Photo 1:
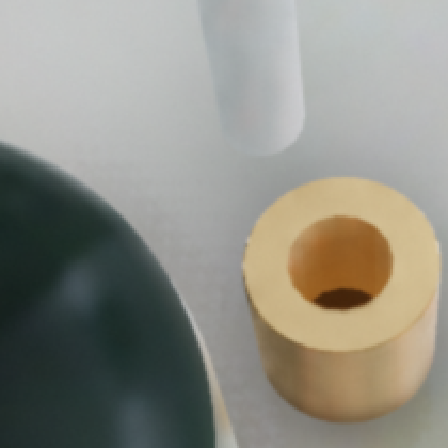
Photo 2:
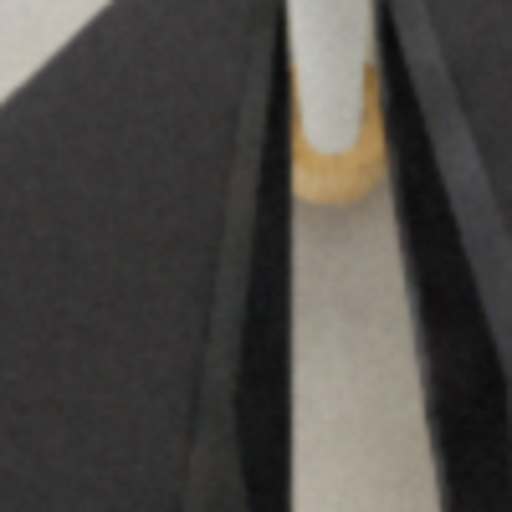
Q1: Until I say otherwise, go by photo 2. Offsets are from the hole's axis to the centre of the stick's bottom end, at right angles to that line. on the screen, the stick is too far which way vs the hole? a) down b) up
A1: a
